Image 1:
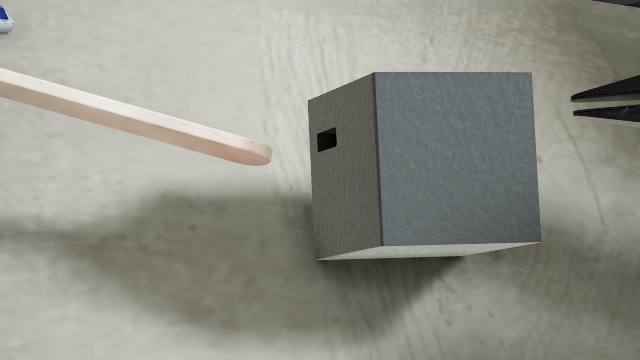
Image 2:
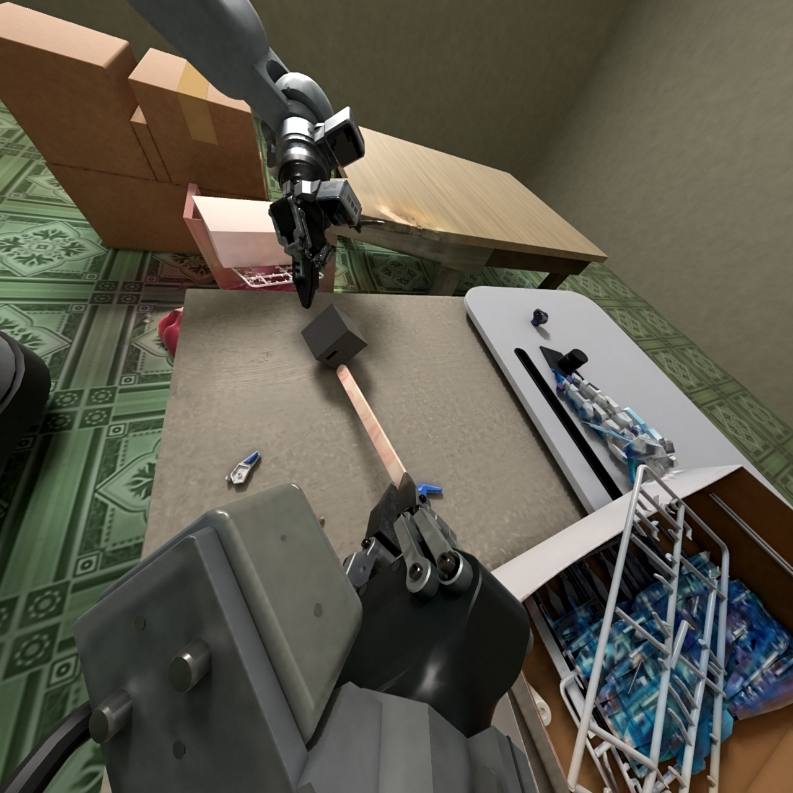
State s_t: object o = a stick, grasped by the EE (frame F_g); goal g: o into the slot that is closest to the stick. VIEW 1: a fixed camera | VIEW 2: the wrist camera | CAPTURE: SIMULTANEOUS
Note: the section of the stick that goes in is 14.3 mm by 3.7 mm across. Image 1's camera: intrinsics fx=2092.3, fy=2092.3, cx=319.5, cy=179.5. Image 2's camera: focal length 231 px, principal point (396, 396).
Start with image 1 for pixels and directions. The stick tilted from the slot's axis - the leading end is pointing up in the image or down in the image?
down

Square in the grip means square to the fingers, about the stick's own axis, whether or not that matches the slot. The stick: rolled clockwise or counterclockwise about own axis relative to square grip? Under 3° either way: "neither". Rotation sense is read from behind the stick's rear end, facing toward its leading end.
counterclockwise

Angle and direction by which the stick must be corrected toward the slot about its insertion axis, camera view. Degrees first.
5° clockwise

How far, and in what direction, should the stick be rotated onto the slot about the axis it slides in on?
5 degrees clockwise

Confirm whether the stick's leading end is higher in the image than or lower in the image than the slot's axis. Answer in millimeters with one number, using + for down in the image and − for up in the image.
5

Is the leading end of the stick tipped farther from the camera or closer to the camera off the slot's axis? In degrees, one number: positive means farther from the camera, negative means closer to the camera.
3

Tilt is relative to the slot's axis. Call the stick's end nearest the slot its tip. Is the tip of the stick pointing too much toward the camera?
No
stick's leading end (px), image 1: (269, 158)
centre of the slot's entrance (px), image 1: (326, 139)
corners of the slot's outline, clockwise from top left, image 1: (316, 133), (335, 126), (336, 146), (317, 152)
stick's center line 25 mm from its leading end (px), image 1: (185, 134)
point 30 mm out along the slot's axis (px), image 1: (223, 140)
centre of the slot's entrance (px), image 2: (331, 355)
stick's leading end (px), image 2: (339, 367)
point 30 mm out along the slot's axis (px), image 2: (342, 374)
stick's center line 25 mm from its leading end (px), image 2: (347, 380)
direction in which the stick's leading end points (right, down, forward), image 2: [-0.47, -0.68, 0.57]
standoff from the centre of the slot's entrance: 17 mm
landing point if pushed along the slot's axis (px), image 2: (333, 356)
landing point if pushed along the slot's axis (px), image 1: (327, 157)
